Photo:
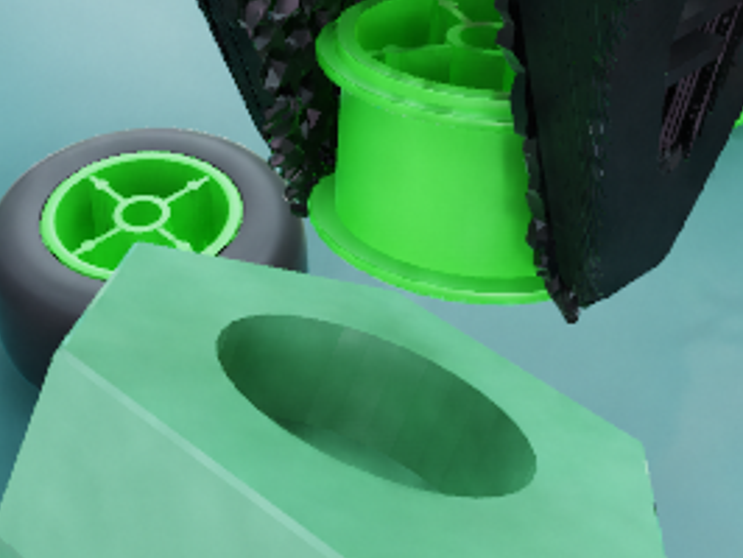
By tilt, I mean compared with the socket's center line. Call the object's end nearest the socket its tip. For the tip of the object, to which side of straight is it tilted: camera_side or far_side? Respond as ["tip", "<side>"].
["tip", "far_side"]

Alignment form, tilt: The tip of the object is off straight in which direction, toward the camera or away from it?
The tip is off straight by 13° away from the camera.

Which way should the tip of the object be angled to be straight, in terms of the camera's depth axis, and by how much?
Toward the camera, 13°

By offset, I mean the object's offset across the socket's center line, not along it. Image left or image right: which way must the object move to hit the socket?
Image left

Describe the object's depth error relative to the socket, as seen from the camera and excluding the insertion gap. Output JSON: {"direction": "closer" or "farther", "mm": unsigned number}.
{"direction": "farther", "mm": 4.4}

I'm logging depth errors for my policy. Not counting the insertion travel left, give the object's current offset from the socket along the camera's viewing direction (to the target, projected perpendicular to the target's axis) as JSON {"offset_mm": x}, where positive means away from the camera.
{"offset_mm": 4.4}

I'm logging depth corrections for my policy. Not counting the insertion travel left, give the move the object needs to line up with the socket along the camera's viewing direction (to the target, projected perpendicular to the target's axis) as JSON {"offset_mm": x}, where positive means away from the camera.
{"offset_mm": -4.4}

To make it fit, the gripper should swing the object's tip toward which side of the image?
Left
